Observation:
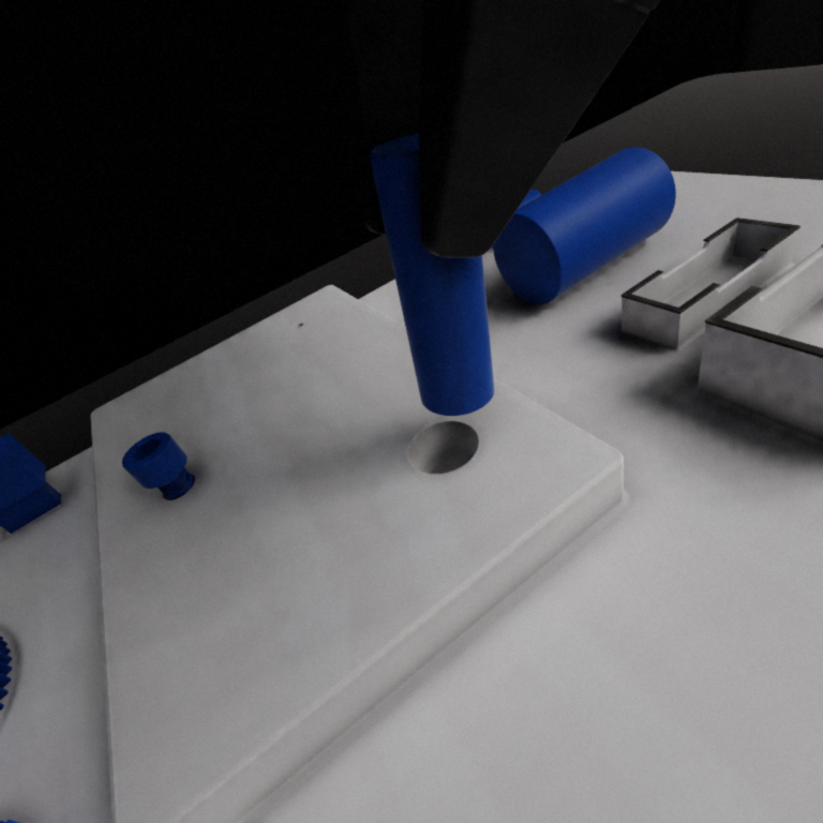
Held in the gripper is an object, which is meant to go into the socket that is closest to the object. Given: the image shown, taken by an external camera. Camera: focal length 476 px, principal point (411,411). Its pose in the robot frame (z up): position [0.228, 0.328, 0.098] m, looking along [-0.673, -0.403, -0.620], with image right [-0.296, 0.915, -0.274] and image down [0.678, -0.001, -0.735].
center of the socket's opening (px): (442,445)
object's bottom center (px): (457,394)
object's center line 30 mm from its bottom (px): (437,262)
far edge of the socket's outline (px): (436,423)
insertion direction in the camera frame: [0.27, 0.74, 0.62]
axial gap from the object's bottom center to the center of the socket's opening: 12.5 mm
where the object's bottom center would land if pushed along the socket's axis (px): (468,434)
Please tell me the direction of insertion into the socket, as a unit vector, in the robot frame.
[0.00, 0.00, -1.00]
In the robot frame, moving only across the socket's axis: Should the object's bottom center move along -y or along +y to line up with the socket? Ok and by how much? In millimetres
-y, 5.5 mm
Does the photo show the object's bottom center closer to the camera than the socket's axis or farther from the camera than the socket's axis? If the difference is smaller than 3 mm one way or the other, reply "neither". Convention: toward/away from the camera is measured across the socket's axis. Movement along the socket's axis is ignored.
neither
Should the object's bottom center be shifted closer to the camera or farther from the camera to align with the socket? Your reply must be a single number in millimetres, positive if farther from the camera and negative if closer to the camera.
-1.2
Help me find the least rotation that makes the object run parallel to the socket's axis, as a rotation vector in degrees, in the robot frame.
[5, 4, 0]
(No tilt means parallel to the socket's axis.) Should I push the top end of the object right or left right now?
Left
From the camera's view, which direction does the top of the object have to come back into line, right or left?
Left
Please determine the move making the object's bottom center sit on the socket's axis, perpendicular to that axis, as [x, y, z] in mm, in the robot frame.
[4.0, -5.5, 0.0]
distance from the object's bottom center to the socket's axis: 6.8 mm
